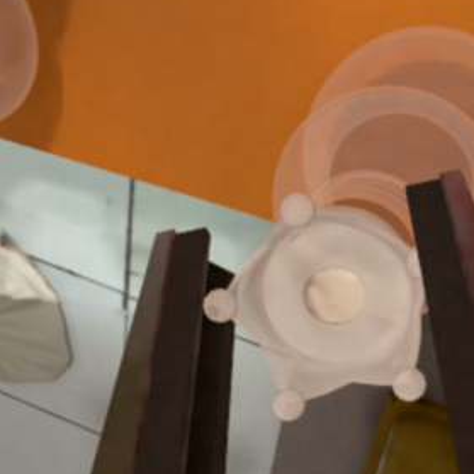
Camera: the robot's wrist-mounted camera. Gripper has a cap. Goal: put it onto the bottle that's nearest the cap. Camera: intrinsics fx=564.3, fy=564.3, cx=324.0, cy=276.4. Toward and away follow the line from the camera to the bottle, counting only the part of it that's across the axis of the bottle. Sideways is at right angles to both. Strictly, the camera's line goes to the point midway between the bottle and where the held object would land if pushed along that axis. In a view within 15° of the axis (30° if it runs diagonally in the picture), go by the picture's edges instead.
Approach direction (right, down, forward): [0.30, -0.44, 0.85]
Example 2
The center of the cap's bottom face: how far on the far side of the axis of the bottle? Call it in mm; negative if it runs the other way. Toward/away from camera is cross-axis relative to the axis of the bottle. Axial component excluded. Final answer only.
4.6
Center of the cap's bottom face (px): (340, 277)
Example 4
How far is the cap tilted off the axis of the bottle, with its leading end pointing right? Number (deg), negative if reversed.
-3.9
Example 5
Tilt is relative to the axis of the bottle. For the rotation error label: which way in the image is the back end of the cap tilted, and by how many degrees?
Right, 3.9°
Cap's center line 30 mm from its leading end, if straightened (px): (302, 338)
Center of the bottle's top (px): (356, 256)
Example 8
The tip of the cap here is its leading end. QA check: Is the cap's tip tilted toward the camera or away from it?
The tip is tilted 13.6° away from the camera.
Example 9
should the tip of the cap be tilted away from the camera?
no
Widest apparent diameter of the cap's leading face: 146 px
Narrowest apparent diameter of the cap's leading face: 137 px
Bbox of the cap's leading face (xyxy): [269, 206, 413, 344]
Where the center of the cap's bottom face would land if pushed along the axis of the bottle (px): (346, 268)
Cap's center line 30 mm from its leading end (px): (325, 318)
